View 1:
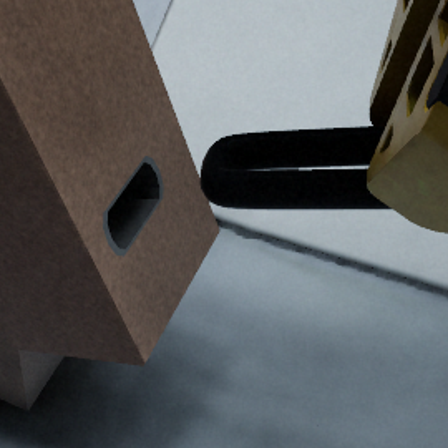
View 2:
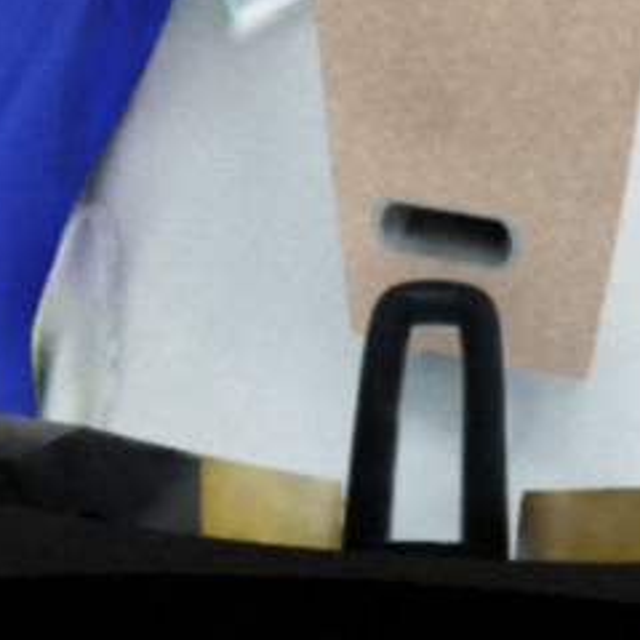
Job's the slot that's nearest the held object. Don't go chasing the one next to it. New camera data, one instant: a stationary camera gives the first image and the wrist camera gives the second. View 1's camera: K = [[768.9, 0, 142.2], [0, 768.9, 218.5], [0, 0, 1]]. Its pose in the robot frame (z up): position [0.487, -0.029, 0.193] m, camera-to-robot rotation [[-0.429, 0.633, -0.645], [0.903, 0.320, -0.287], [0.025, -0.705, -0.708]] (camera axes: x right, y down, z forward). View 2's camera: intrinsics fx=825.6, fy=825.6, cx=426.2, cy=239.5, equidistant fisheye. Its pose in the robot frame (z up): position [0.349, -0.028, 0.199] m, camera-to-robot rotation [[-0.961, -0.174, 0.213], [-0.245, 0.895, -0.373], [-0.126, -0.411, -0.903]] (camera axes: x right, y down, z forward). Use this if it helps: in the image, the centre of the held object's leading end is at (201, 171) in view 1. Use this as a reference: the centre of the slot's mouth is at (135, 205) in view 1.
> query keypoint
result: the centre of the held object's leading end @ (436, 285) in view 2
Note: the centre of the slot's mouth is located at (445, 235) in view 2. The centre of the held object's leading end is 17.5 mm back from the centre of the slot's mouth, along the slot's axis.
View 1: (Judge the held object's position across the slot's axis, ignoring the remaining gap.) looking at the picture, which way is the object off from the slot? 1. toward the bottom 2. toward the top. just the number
2

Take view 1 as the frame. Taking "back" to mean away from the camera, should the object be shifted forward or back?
back

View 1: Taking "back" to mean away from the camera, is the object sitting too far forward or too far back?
too far forward

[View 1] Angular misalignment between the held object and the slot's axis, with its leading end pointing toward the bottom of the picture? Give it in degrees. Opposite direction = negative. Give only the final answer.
0

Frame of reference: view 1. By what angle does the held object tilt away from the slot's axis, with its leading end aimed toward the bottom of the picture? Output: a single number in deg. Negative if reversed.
0

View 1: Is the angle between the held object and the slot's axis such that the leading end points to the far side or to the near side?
near side

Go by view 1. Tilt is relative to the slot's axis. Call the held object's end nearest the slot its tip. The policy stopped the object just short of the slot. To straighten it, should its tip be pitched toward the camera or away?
Its tip should be pitched away from the camera.
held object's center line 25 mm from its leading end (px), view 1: (324, 168)
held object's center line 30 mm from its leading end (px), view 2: (427, 478)
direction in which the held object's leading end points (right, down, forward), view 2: [0.04, -0.79, 0.61]
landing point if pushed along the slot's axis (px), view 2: (465, 210)
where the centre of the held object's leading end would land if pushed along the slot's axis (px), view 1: (132, 173)

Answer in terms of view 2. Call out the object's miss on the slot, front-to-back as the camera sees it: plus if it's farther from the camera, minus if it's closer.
-6.8 mm

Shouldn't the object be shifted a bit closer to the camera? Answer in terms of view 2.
No

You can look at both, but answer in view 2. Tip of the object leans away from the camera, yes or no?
No
